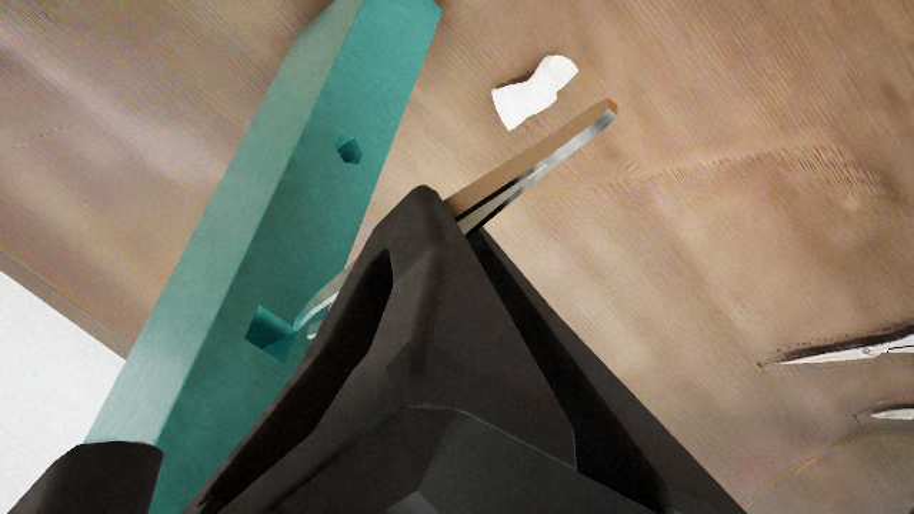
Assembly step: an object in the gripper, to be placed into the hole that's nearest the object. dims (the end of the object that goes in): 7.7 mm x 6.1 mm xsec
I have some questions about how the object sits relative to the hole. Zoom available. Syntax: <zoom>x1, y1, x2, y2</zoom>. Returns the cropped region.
<zoom>190, 260, 340, 410</zoom>
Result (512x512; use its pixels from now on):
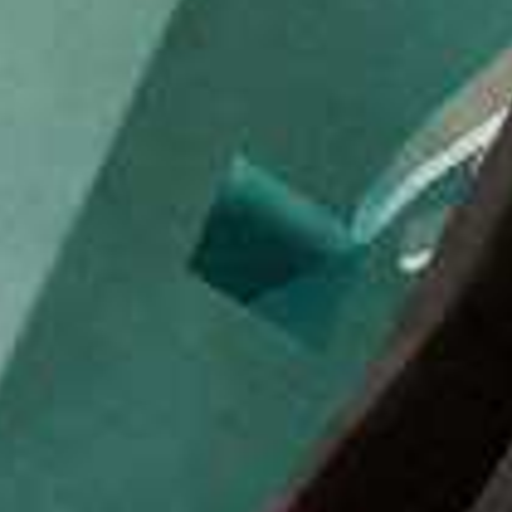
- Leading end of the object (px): (385, 236)
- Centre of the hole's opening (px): (279, 254)
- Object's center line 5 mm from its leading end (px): (432, 202)
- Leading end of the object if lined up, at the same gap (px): (371, 204)
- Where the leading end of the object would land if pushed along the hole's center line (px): (292, 285)
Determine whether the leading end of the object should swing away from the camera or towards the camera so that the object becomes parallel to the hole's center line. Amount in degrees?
Away, 3 degrees
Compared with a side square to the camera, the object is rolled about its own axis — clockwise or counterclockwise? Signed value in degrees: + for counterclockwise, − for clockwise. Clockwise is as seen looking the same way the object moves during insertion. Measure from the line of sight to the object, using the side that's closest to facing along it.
32
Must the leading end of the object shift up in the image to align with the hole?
Yes
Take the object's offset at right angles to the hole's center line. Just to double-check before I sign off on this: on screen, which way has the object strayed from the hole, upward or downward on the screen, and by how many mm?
Downward, 2 mm
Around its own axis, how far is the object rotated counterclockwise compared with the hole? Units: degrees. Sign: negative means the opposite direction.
4
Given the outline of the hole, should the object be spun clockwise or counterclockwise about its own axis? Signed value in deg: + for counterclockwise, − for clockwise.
-4
